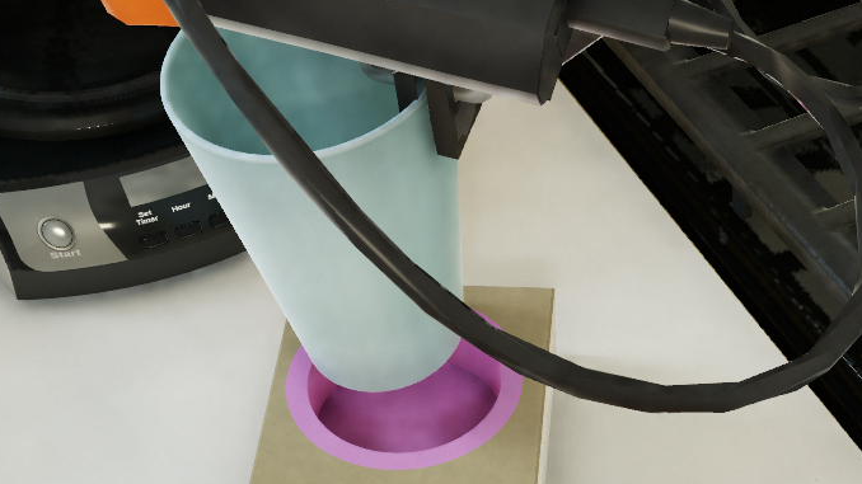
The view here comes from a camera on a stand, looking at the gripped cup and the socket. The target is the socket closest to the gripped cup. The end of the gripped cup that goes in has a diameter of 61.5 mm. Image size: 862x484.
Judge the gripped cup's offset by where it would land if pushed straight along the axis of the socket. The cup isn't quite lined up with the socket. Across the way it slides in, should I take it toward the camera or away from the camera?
toward
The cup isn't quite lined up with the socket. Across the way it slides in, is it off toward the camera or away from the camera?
away
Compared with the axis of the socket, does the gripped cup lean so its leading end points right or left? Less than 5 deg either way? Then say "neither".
right
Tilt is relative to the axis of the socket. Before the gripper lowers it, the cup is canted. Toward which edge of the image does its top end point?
Left
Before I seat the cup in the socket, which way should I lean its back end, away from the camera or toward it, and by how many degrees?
Away from the camera, by 3 degrees.
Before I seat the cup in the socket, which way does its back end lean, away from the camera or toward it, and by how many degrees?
Toward the camera, by 3 degrees.
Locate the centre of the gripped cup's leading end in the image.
(386, 332)
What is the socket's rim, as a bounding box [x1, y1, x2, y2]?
[307, 310, 501, 452]
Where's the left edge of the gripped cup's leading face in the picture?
(309, 347)
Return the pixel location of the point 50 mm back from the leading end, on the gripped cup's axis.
(357, 234)
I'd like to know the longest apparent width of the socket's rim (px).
195 px
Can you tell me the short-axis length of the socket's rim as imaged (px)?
141 px
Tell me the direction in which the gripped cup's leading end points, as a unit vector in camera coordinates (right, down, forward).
[0.15, 0.67, 0.73]
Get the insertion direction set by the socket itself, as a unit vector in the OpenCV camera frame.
[0.04, 0.72, 0.69]
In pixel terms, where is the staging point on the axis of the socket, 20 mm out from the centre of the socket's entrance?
(400, 338)
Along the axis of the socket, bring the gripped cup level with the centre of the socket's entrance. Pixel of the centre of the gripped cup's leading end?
(387, 345)
